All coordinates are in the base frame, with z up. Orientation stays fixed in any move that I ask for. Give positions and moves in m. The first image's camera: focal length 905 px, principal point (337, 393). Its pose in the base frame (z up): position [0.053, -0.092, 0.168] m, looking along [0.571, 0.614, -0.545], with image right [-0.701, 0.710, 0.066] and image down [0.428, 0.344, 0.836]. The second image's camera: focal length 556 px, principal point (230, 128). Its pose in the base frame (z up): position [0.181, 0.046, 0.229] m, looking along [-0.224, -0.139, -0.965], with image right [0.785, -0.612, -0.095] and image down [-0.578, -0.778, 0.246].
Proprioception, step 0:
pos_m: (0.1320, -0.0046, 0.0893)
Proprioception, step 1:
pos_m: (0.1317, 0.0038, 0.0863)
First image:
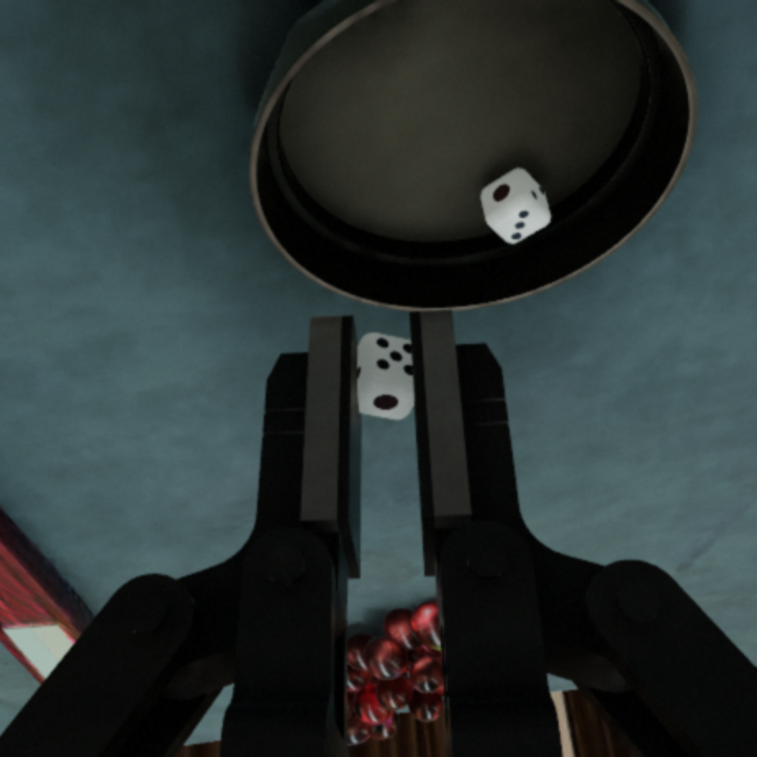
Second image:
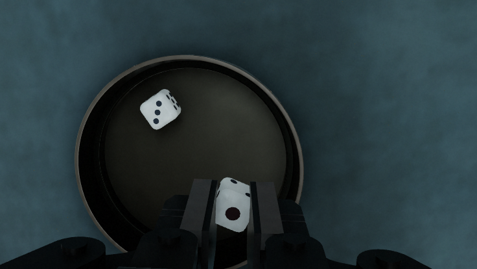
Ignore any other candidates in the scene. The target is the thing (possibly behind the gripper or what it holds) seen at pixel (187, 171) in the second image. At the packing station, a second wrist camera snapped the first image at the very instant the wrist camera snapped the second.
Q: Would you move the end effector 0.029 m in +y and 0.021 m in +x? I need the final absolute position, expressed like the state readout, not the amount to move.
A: (0.1527, 0.0328, 0.0863)
